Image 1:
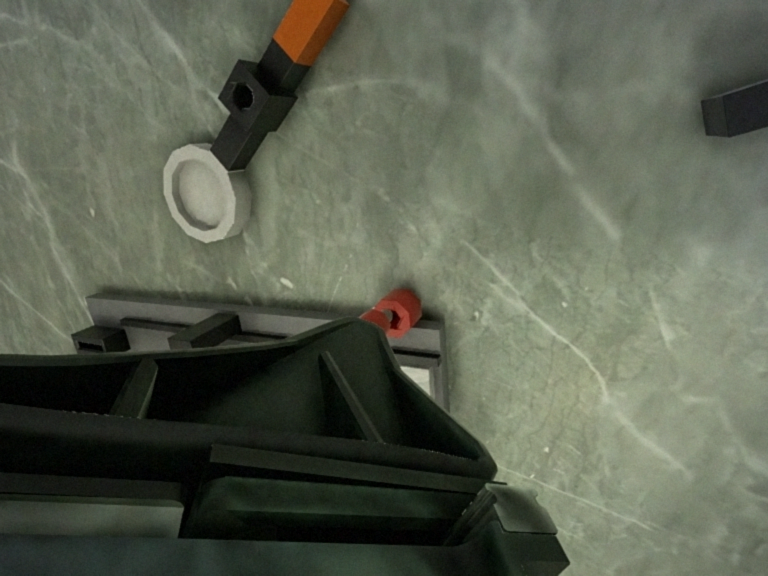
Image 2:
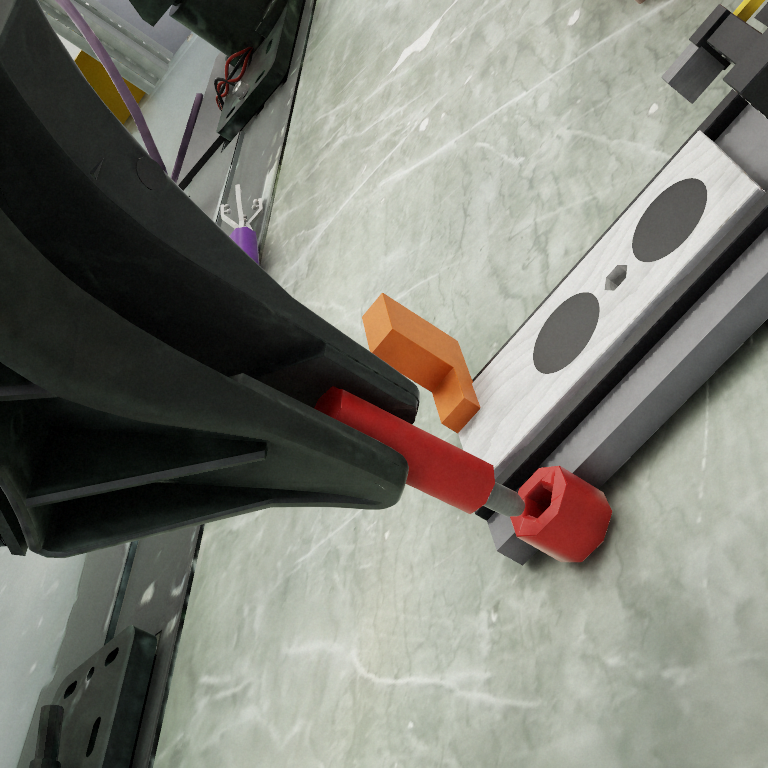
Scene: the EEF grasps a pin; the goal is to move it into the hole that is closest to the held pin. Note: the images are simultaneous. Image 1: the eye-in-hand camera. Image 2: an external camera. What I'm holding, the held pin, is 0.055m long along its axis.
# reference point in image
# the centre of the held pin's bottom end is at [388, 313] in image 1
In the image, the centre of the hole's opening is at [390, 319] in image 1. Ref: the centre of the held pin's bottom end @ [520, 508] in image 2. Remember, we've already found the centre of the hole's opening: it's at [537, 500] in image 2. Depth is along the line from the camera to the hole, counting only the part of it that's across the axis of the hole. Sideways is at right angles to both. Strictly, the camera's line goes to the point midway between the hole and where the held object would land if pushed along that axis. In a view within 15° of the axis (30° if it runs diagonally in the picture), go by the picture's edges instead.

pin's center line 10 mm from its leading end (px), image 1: [379, 321]
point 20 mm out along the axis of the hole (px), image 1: [370, 338]
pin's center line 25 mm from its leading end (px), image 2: [435, 467]
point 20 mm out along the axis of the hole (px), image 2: [473, 462]
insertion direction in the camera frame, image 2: [0.78, 0.47, 0.41]
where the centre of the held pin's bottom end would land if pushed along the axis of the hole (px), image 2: [537, 518]
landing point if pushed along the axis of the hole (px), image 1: [393, 309]
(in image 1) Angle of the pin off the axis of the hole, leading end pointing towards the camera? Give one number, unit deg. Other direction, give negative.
-4
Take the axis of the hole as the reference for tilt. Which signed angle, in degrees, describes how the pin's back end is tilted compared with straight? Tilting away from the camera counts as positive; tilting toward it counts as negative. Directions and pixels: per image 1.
-4°
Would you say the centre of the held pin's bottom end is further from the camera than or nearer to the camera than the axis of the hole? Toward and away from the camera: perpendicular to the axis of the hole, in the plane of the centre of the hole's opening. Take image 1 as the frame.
nearer
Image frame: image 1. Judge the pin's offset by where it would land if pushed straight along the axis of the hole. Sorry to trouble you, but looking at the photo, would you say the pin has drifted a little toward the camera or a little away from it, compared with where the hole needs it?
toward
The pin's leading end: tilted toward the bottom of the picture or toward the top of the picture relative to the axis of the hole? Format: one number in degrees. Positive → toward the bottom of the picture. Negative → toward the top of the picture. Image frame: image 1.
1
